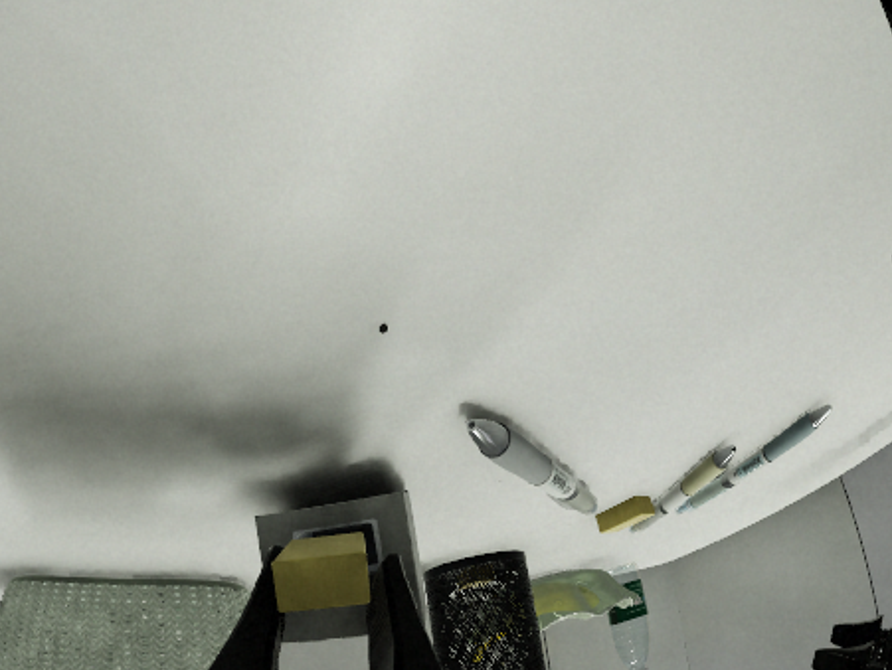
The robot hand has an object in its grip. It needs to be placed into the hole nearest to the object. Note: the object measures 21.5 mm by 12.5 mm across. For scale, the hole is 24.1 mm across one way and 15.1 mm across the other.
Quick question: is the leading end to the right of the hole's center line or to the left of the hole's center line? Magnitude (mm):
1 mm left
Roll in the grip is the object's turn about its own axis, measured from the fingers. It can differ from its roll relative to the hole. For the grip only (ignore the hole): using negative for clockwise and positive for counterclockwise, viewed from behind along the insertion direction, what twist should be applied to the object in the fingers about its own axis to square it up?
-12°
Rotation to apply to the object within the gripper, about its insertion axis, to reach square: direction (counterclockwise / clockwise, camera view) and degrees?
clockwise, 12°
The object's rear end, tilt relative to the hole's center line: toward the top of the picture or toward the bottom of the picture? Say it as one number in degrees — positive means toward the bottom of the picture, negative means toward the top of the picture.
5
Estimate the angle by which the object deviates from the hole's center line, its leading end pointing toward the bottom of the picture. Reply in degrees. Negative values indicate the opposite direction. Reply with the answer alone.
-5
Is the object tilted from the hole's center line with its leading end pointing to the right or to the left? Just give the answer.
left
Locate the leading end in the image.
(328, 556)
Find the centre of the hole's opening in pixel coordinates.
(337, 552)
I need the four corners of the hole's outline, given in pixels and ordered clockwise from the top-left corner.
(296, 534), (371, 522), (379, 570), (304, 580)
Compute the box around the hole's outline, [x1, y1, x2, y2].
[296, 522, 379, 580]
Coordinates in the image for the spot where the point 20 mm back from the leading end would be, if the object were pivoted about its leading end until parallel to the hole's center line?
(312, 564)
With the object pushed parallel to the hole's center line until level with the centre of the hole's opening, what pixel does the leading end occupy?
(335, 552)
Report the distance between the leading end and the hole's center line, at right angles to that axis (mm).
1
